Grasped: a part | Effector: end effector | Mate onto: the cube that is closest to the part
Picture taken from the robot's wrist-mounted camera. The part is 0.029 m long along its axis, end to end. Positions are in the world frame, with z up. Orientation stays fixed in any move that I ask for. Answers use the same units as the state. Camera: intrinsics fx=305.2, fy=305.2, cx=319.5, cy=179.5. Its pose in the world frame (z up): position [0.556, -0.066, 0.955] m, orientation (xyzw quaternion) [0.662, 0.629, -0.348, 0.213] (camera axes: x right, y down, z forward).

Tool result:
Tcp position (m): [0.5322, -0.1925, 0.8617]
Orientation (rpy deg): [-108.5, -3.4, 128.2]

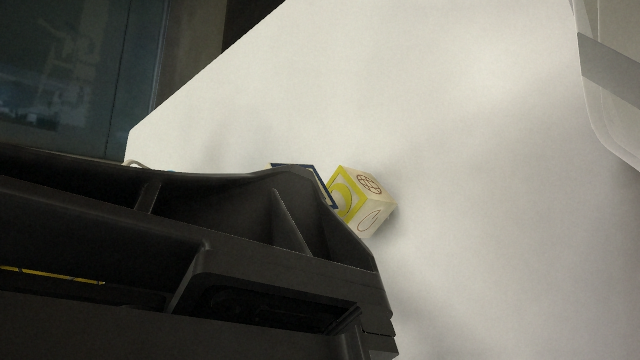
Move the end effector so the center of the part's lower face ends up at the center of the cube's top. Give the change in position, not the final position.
[-0.0034, 0.0018, -0.0189]

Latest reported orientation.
[-108.5, -3.4, 128.2]
